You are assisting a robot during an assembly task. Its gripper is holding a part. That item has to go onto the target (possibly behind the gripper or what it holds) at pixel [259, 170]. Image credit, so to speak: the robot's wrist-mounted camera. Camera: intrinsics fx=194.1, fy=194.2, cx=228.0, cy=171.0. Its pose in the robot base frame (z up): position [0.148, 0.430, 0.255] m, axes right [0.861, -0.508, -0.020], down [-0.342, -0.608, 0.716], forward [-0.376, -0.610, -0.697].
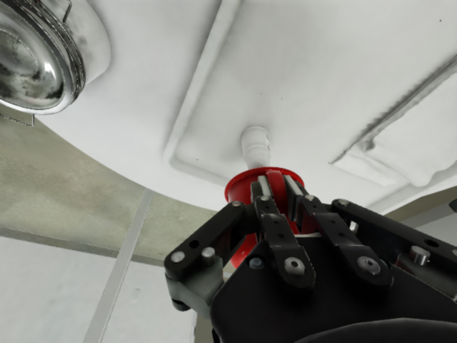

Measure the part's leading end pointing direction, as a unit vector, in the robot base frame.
[0.01, 0.06, -1.00]
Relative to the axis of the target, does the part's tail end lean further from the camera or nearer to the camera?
Further
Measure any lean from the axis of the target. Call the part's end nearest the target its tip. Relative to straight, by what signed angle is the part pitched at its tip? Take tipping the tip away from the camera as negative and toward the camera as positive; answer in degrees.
+4°
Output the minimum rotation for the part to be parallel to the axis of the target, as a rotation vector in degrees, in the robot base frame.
[-4, 1, 0]
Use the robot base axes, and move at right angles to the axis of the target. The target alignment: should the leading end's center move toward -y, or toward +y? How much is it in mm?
+y, 0.3 mm
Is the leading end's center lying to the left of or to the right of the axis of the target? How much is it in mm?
Right, 1.6 mm
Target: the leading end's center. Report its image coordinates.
[263, 191]
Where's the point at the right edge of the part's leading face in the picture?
[303, 186]
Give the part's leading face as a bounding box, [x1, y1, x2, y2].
[224, 165, 303, 210]
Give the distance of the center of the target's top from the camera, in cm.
25.7 cm
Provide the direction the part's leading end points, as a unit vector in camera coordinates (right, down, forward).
[0.00, -0.76, 0.65]
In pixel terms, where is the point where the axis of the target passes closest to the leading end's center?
[261, 191]
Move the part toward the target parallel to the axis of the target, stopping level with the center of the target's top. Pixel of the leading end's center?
[260, 170]
